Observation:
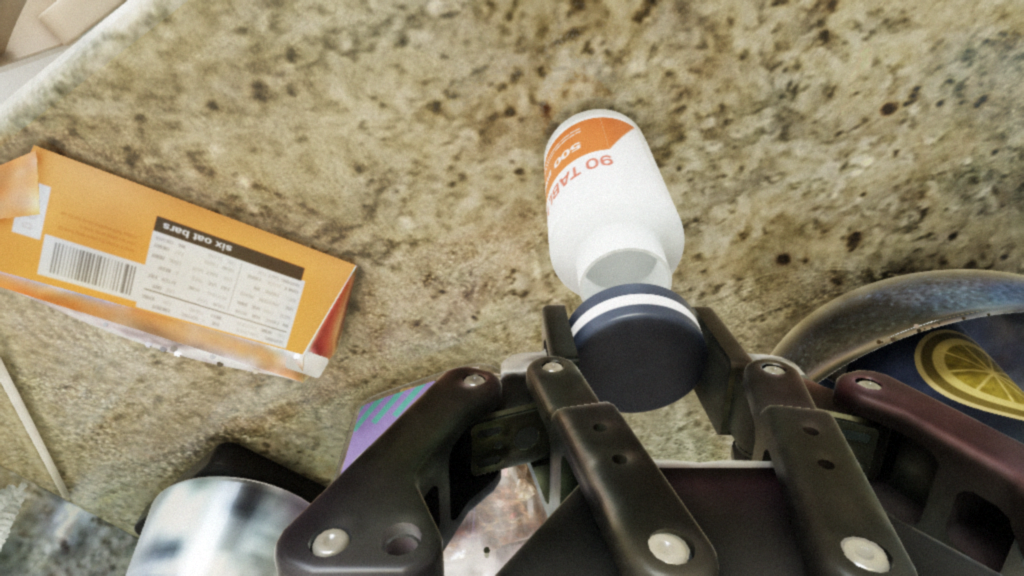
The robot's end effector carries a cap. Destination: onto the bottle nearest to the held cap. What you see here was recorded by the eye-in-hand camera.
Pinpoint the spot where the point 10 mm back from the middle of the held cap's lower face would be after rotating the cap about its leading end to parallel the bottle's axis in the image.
[634, 358]

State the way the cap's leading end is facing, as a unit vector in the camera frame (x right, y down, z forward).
[0.02, -0.60, 0.80]

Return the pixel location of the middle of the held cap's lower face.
[629, 334]

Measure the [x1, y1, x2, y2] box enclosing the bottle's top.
[579, 248, 671, 320]

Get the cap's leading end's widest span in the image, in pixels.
134

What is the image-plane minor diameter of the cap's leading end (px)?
97

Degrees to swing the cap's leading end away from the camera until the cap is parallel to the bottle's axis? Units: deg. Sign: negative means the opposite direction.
-1

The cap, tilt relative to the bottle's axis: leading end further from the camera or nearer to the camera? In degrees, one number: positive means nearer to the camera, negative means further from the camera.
-1

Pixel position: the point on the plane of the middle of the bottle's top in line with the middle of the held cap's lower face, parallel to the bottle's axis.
[617, 281]

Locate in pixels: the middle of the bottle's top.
[625, 286]

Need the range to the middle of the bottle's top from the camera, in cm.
19.2 cm

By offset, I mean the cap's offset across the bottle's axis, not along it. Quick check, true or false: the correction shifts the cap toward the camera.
False

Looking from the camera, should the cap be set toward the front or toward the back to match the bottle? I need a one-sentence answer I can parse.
It should be set toward the back.

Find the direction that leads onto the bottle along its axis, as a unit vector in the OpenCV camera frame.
[0.02, -0.61, 0.79]

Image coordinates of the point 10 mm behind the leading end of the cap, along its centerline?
[635, 358]
